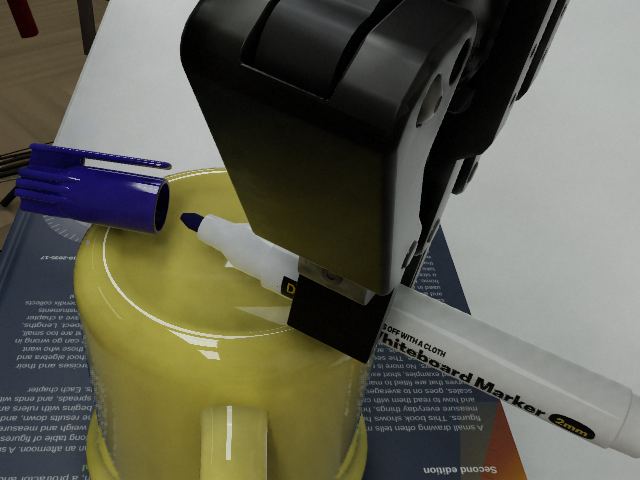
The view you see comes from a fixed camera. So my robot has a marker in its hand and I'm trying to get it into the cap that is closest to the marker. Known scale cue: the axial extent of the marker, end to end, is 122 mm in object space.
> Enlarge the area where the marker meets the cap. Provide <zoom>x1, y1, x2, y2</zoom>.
<zoom>130, 140, 300, 310</zoom>
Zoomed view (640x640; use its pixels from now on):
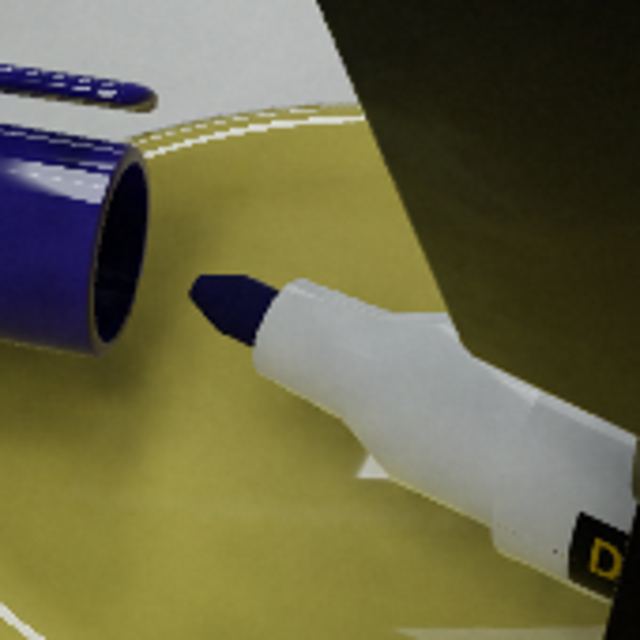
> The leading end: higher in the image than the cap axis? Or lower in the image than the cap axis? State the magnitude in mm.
1.4 mm lower
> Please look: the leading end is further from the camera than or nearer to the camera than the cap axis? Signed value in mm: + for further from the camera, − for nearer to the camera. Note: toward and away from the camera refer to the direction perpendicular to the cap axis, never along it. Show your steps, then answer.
Leading end at (191, 284), cap at (121, 252)
Gap along the axis ≈ 7.2 mm
Pushed straight in, it lands at (89, 267)
Its miss has a component of 29.1 px nearer to the camera
Scale that way ≈ 3.48 px/mm
Offset = 29.1 / 3.48 = 8.4 mm
Answer: -8.4
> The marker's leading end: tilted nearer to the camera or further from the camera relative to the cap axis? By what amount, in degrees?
14 deg further
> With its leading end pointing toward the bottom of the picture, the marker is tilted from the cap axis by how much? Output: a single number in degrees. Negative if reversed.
-14
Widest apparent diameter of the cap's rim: 182 px
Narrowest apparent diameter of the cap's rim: 44 px
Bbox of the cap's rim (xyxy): [94, 162, 146, 342]
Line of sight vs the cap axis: 76 deg
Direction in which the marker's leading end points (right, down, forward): [-0.88, -0.40, 0.26]
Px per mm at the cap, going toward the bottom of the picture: 13.8
